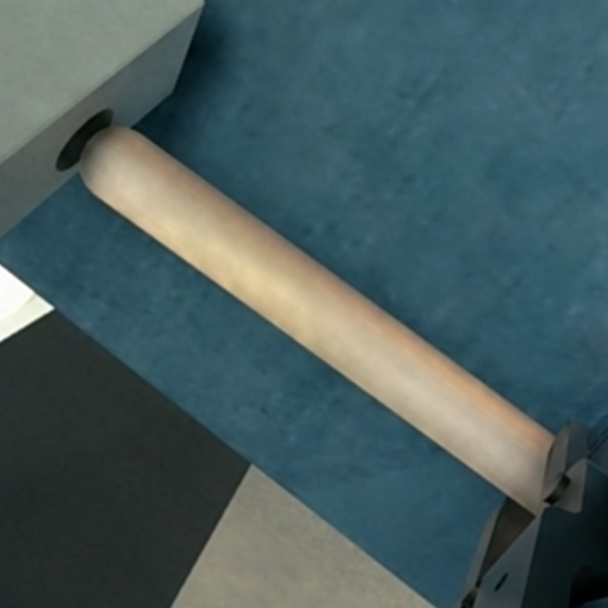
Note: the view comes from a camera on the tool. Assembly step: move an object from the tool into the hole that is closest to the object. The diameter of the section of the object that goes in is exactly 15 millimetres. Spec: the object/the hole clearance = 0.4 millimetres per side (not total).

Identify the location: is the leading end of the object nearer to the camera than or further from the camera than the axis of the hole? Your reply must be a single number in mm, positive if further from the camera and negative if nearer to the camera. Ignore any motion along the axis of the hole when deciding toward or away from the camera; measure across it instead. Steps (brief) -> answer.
Leading end at [96, 149], hole at [85, 140]
Gap along the axis ≈ 1.4 mm
Pushed straight in, it lands at [90, 144]
Its miss has a component of 6.7 px further from the camera
Scale that way ≈ 1.49 px/mm
Offset = 6.7 / 1.49 = 4.5 mm
=> 4.5
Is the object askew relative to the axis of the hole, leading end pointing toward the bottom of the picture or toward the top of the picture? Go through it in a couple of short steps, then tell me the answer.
Leading end at [96, 149]
50 mm back along its center line: [303, 302]
If it were straight, that would be at [294, 322]
The difference has a component of 19.9 px toward the top of the picture
At about 4.88 px/mm, that's 19.9 / 4.88 = 4.1 mm
Its back end leans asin(4.1 / 50) = 5° that way, so its leading end points toward the bottom of the picture
=> Down
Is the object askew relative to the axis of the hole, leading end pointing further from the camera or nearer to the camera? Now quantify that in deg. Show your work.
If it were straight, the object would be seen about 76° from end-on
It's seen about 62° from end-on
Its back end leans 76 - 62 = 14° nearer to the camera, so its leading end points further from the camera
=> Further, 14 degrees
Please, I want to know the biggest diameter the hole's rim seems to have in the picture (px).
83 px
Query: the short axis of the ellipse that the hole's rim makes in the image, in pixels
24 px
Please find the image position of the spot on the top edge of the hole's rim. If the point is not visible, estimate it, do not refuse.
[113, 109]
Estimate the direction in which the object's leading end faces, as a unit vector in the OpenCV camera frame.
[-0.80, -0.60, -0.03]
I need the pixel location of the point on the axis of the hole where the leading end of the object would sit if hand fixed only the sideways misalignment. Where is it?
[91, 145]
